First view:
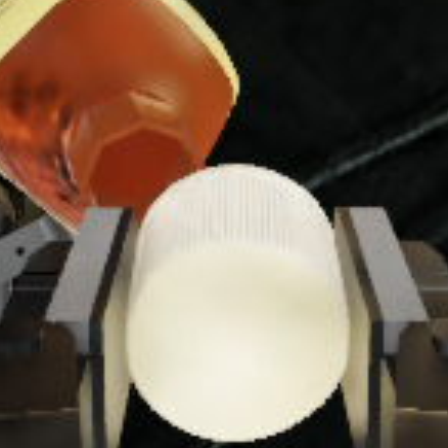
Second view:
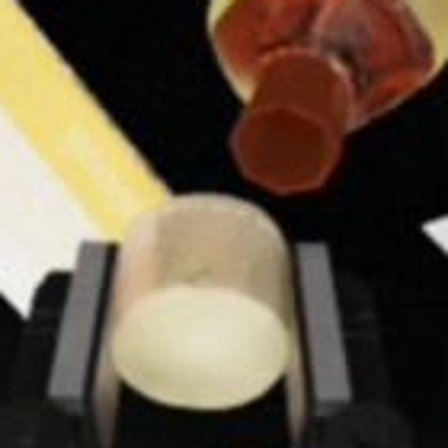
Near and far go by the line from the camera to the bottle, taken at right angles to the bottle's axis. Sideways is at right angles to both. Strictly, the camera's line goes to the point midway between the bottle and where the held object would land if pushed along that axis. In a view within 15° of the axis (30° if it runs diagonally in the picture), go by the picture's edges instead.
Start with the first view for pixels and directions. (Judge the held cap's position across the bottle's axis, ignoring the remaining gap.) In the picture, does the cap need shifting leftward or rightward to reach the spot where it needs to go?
It needs shifting leftward.
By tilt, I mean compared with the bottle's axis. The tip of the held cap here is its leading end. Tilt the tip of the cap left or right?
Left
